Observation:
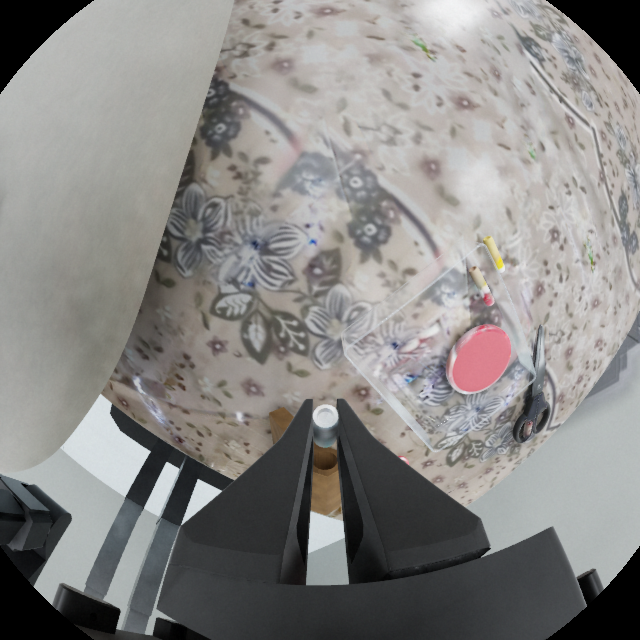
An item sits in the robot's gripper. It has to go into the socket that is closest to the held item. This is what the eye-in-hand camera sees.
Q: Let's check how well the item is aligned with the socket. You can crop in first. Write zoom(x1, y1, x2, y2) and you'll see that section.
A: zoom(240, 370, 380, 510)
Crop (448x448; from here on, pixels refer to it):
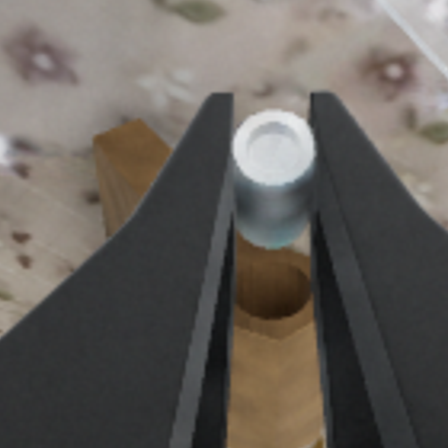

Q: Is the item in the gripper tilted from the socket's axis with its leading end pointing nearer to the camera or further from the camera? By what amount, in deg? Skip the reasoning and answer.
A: 27.7° further

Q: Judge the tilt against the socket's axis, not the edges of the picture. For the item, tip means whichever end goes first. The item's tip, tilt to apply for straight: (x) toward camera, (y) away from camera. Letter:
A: x

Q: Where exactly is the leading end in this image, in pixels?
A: (271, 215)

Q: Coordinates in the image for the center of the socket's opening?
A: (271, 289)

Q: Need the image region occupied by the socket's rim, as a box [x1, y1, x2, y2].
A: [231, 260, 311, 319]

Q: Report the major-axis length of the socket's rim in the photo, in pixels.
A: 80

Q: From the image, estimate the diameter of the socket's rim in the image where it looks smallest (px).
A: 59

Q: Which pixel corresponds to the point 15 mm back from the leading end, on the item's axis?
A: (272, 183)

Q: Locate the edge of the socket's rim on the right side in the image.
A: (311, 289)

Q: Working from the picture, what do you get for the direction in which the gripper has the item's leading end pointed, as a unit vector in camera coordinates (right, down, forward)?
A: [0.01, 0.66, 0.75]

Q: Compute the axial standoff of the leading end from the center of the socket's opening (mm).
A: 17

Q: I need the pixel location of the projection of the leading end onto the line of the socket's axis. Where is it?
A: (273, 217)

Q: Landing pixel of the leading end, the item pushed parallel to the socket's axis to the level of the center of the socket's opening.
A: (269, 287)
